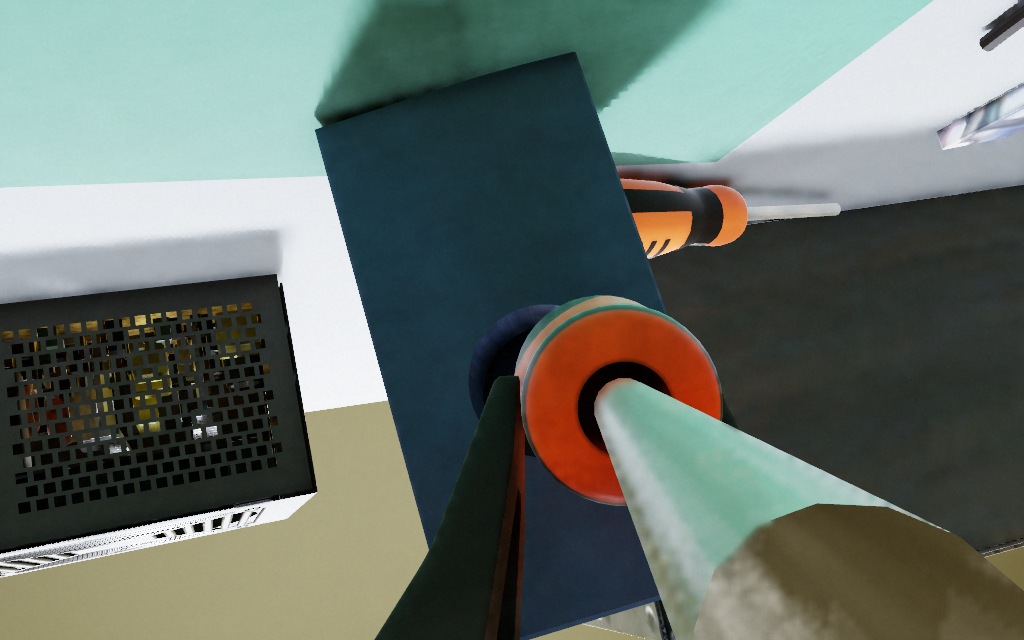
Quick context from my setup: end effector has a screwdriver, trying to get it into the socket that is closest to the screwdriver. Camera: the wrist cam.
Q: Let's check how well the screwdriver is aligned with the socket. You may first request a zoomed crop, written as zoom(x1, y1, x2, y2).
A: zoom(360, 140, 860, 640)
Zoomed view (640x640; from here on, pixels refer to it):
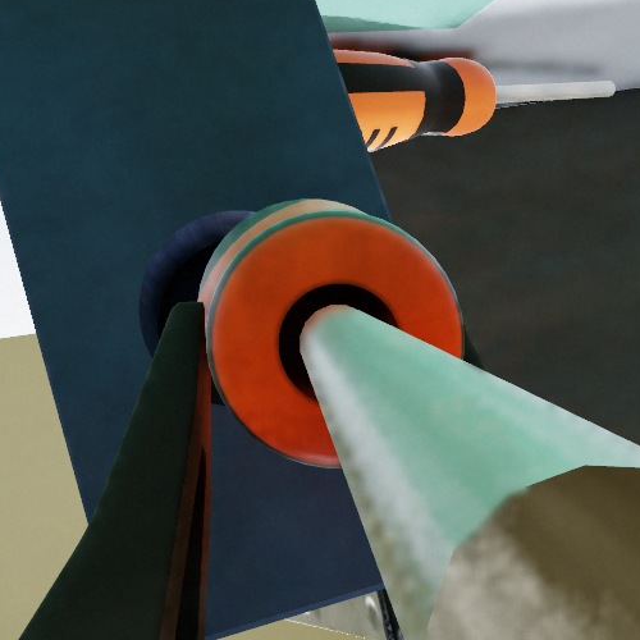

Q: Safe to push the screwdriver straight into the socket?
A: Not yet. Tilt the screwdriver's rear end 9° toward the top of the picture, pivoting on its leading end. Shift the screwdriver 11 mm left. Then slide it straight in.
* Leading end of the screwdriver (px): [299, 299]
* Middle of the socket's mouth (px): [236, 306]
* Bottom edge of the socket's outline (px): [237, 406]
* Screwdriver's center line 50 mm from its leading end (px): [308, 310]
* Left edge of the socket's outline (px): [138, 308]
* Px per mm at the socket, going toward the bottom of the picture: 5.5
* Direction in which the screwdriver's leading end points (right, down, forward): [0.07, 0.03, 1.00]

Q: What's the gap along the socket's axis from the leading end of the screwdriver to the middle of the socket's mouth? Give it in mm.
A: Can't tell exactly when looking along the axis: probably 0 to 15 mm. A side view would help.
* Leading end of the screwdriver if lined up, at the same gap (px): [235, 305]
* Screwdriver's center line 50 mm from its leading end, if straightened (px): [298, 251]
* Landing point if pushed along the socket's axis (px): [299, 301]
